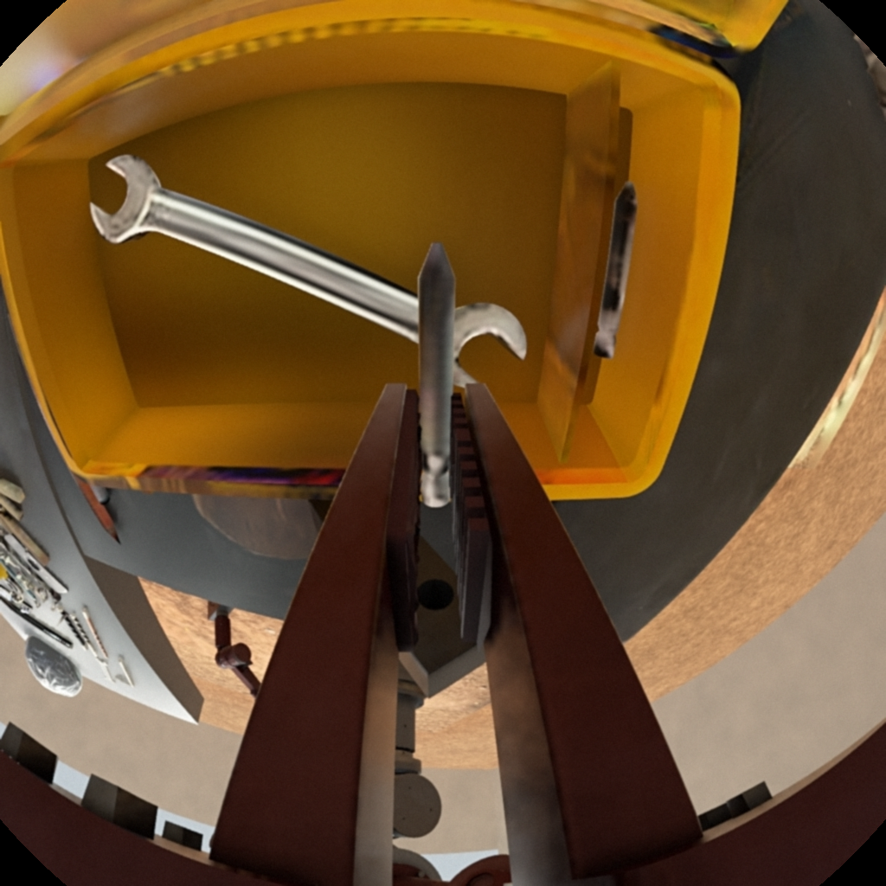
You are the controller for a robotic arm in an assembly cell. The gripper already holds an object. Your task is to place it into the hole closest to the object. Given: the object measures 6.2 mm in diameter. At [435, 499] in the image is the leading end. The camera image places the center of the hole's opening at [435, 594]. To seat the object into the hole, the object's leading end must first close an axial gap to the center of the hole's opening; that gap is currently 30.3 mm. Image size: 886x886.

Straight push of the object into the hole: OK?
No. Swing the object's rear end 3° to the near side, pivoting on its leading end. Move the object 0.49 cm to the near side. Then push it straight in.

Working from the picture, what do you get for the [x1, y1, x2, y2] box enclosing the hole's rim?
[416, 579, 454, 609]

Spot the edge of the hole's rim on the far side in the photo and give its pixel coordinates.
[435, 579]

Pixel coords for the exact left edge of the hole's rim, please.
[416, 594]

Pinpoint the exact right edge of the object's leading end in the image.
[449, 499]

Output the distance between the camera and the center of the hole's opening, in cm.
10.9 cm

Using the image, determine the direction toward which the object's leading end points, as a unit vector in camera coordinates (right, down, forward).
[-0.01, 0.85, 0.52]

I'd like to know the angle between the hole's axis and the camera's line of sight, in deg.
34°

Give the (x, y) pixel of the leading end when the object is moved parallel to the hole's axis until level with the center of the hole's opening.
[435, 579]

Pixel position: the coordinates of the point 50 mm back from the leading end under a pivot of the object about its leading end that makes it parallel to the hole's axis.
[437, 262]
